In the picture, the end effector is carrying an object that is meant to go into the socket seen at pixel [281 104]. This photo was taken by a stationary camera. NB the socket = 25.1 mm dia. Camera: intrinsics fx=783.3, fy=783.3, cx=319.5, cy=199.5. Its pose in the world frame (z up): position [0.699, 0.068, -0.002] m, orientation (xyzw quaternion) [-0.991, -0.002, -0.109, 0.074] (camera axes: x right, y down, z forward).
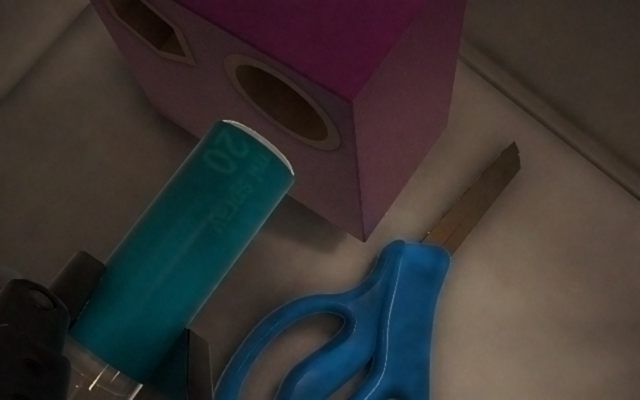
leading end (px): (259, 146)
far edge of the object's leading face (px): (252, 154)
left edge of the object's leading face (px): (222, 117)
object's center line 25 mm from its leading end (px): (195, 229)
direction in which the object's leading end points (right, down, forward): [0.57, -0.79, 0.23]
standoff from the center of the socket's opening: 6.6 mm
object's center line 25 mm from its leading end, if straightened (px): (195, 229)
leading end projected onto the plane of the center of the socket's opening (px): (275, 125)

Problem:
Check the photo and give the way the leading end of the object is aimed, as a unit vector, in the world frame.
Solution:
[0.59, 0.81, 0.01]

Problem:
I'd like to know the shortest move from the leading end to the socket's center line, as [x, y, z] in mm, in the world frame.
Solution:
[-1.3, 0.9, 15.6]

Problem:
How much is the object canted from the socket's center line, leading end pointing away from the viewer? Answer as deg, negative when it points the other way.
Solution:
-1

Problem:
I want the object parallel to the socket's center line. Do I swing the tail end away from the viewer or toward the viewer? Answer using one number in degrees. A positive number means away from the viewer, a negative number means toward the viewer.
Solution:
-1

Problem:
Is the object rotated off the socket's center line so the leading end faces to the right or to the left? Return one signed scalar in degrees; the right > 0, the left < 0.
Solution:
0

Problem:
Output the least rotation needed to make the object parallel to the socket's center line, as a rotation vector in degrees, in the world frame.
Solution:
[-1, 0, 0]

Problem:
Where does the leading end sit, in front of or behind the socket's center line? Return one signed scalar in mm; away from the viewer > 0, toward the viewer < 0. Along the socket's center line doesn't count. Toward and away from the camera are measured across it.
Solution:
15.6

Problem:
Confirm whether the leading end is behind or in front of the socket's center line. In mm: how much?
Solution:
behind, 15.6 mm
